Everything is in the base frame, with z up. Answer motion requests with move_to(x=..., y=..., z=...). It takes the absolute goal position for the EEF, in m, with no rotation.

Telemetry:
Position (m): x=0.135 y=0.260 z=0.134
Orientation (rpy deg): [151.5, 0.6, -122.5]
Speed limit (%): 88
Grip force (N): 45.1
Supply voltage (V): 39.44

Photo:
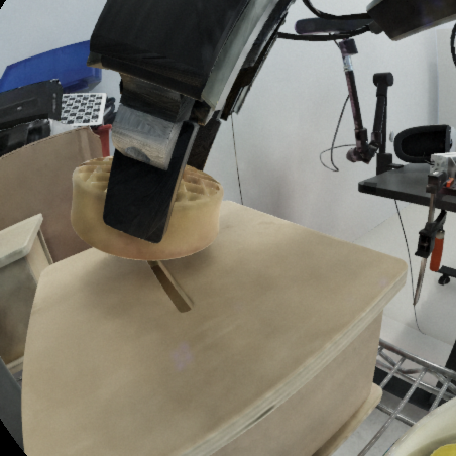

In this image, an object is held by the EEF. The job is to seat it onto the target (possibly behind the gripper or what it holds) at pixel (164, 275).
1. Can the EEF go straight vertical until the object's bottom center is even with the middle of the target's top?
move_to(x=0.135, y=0.260, z=0.113)
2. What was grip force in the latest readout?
45.1 N
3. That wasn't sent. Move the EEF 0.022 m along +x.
move_to(x=0.157, y=0.260, z=0.134)
